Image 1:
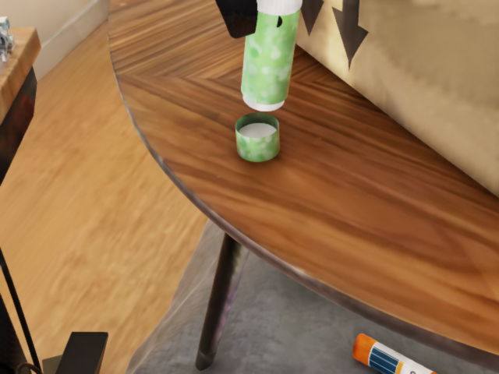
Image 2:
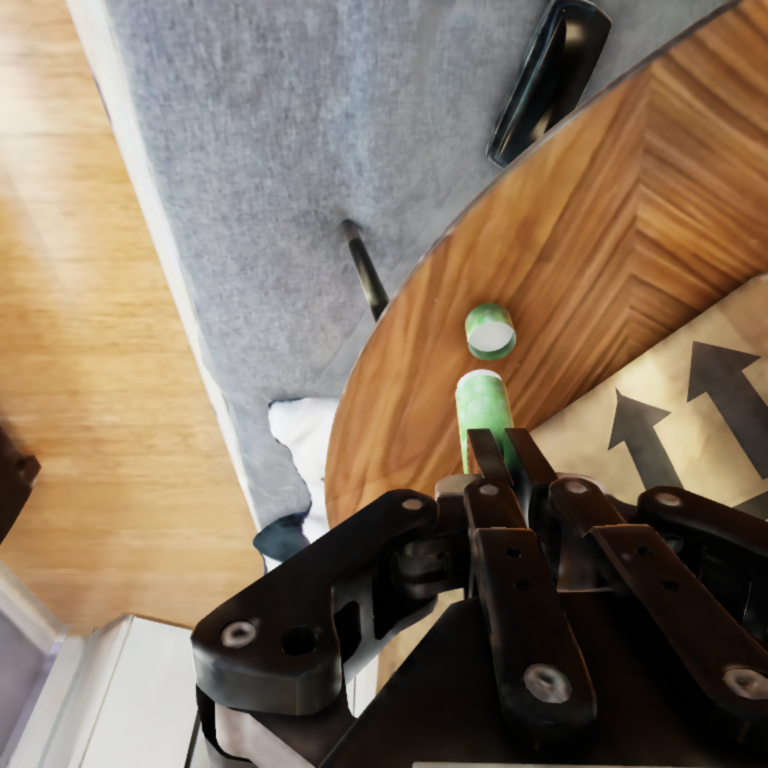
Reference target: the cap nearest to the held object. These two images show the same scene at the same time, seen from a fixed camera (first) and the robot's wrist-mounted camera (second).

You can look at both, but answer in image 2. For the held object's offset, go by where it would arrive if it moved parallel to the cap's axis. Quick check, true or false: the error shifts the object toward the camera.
False
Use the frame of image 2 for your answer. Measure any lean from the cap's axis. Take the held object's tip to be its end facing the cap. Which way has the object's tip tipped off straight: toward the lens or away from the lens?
Toward the lens, by 7.5°.
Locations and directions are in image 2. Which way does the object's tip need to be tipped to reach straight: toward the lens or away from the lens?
Away from the lens, by 7.5°.
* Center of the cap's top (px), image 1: [257, 134]
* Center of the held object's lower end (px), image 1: [263, 100]
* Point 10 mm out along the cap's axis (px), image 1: [256, 114]
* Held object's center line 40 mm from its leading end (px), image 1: [273, 8]
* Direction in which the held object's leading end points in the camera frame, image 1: [-0.08, 0.73, 0.68]
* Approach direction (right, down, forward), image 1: [0.05, 0.75, 0.66]
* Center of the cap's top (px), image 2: [490, 334]
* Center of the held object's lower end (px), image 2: [479, 382]
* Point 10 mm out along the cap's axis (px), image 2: [493, 350]
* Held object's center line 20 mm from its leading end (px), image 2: [486, 426]
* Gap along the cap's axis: 22.2 mm
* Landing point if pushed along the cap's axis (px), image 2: [472, 346]
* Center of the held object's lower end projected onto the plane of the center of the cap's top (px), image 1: [265, 145]
